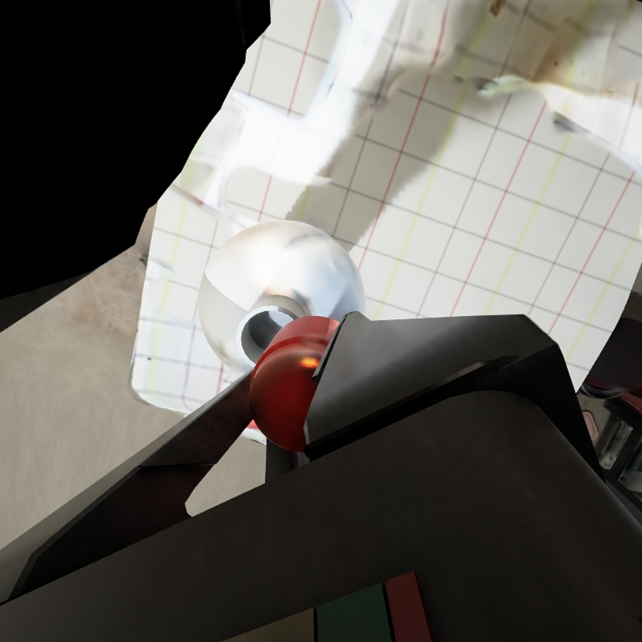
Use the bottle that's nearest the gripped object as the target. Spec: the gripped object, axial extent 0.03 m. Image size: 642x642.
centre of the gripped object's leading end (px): (316, 359)
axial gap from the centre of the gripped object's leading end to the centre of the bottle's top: 6 mm
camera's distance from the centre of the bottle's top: 11.7 cm

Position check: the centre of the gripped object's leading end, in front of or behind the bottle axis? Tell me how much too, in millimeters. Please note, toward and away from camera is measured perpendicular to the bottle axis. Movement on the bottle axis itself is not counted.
behind, 2 mm

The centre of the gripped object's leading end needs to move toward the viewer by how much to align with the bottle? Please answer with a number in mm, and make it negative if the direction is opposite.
2
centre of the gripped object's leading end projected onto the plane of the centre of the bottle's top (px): (316, 352)
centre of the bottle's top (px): (271, 340)

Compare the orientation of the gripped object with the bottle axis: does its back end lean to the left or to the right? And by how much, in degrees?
left, 6°

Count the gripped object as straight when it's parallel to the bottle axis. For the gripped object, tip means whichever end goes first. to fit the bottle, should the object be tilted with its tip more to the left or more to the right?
left
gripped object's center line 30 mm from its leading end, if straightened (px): (316, 410)
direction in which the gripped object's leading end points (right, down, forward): [0.09, -0.26, 0.96]
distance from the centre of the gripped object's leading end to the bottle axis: 14 mm
